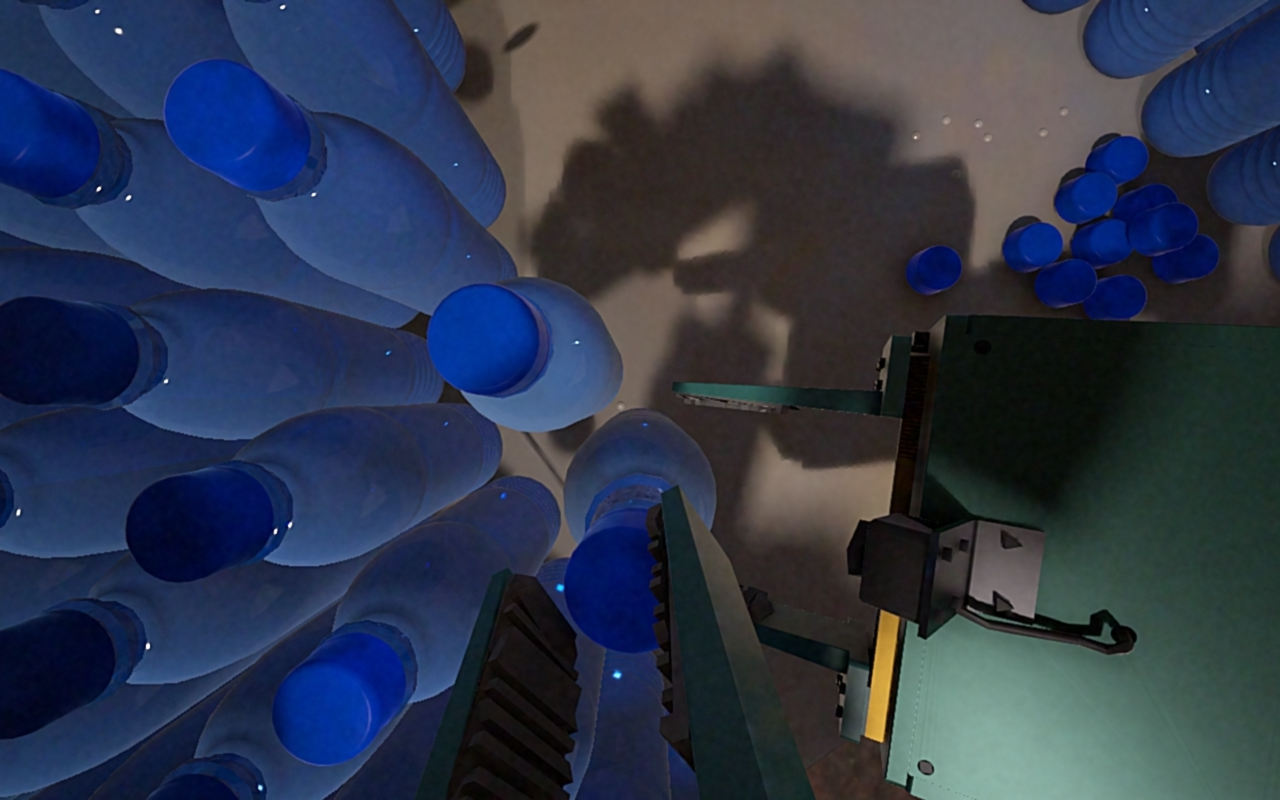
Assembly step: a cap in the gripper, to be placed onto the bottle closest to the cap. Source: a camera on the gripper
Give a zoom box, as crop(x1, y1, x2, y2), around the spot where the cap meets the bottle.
crop(510, 450, 750, 690)
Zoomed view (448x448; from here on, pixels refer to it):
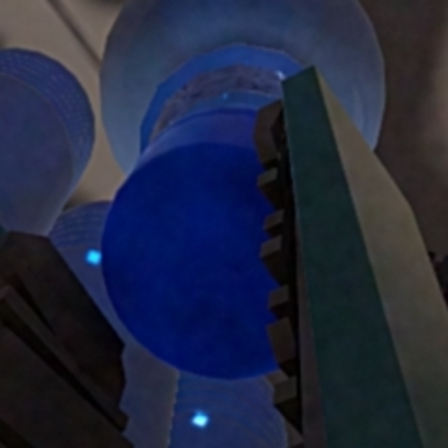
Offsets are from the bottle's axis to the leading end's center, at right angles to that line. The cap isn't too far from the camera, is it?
Yes, it is.
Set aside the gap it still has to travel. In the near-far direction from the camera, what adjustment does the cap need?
Move it nearer the camera.
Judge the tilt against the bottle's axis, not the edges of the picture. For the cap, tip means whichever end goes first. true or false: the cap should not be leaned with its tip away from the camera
false
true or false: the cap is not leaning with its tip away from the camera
true
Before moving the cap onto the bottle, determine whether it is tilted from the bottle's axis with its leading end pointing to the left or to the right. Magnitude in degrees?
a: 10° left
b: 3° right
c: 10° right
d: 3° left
c
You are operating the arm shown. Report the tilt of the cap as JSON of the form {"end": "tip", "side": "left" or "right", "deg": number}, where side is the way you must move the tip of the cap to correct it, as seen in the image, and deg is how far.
{"end": "tip", "side": "left", "deg": 10}
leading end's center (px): [236, 217]
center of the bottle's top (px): [240, 180]
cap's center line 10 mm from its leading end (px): [220, 253]
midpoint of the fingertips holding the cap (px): [189, 227]
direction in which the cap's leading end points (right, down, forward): [0.18, -0.09, 0.98]
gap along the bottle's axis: 5.6 mm
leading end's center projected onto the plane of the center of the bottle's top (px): [236, 202]
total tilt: 11°
